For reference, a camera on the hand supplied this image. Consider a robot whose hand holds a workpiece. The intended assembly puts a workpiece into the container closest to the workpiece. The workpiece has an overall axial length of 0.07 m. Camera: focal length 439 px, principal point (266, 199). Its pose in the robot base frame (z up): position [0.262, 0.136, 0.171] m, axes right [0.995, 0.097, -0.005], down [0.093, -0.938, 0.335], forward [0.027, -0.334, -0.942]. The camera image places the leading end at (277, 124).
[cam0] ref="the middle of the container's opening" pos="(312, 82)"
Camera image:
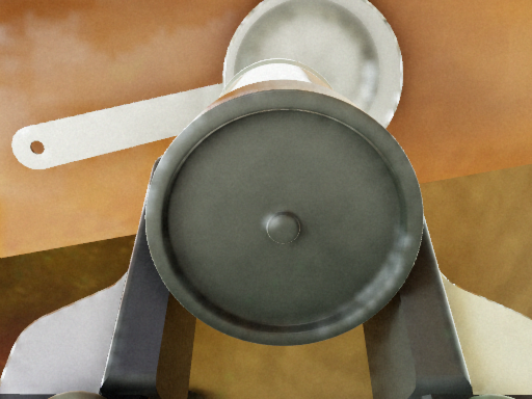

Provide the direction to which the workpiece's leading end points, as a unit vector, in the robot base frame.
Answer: [0.01, 0.00, -1.00]

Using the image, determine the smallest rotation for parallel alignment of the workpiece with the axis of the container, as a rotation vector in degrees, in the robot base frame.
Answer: [0, 1, 0]

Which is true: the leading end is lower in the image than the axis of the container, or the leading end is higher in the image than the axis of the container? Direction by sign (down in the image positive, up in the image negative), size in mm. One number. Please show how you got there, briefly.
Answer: Leading end at (277, 124), container at (312, 82)
Gap along the axis ≈ 20.9 mm
Pushed straight in, it lands at (276, 112)
Its miss has a component of 29.4 px down in the image
Scale that way ≈ 3.34 px/mm
Offset = 29.4 / 3.34 = 8.8 mm
Answer: 8.8

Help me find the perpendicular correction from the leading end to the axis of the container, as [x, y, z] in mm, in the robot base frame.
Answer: [9.9, 9.8, 0.0]

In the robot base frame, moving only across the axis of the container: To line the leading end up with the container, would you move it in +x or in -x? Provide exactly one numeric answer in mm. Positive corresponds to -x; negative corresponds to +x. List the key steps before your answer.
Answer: Move right ≈ 10.8 mm, along [1.00, 0.10, 0.00]
Move down in the image ≈ -8.8 mm, along [0.10, -1.00, 0.00]
x: 10.8 × 1.0 + -8.8 × 0.1 = 9.9 mm
Answer: -9.9

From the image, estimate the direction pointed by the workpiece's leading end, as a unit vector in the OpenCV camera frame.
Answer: [0.02, -0.34, 0.94]

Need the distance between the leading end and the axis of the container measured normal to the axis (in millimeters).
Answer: 13.9 mm
